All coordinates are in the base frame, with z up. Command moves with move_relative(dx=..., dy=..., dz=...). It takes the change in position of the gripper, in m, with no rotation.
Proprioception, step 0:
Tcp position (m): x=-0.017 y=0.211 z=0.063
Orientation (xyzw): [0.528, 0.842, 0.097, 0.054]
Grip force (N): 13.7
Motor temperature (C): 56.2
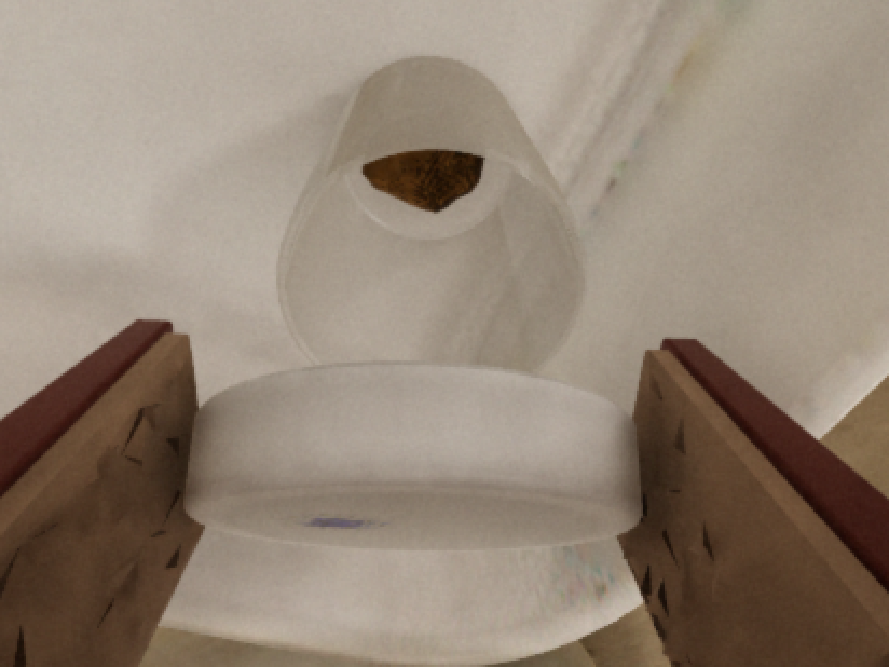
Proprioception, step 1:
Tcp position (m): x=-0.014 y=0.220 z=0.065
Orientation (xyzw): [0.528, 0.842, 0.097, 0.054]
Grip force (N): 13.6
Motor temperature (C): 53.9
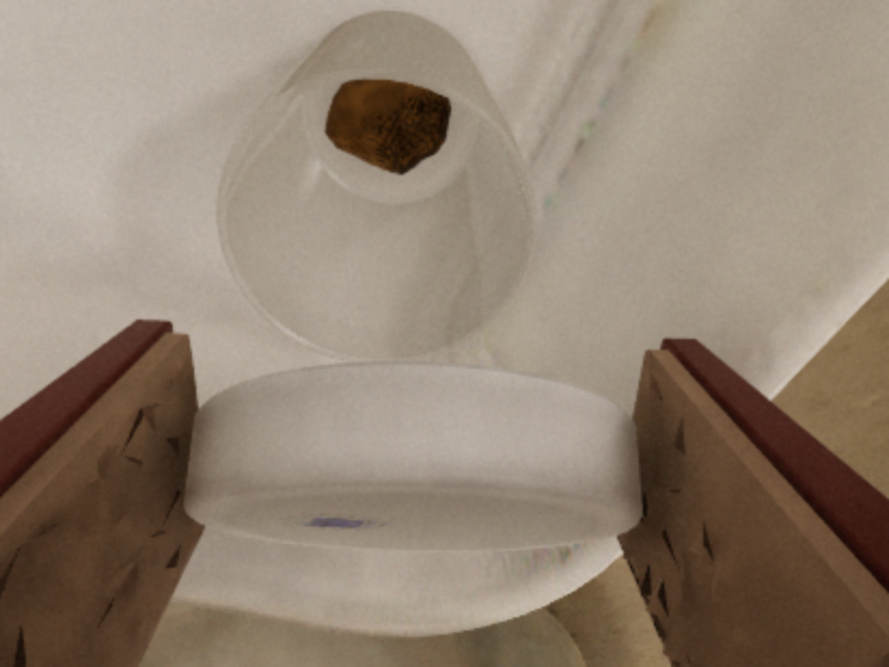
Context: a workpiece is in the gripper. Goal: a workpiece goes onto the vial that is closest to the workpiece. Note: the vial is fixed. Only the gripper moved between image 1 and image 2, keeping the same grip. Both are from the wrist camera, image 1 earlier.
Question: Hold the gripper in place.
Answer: move_relative(dx=0.000, dy=0.000, dz=0.000)
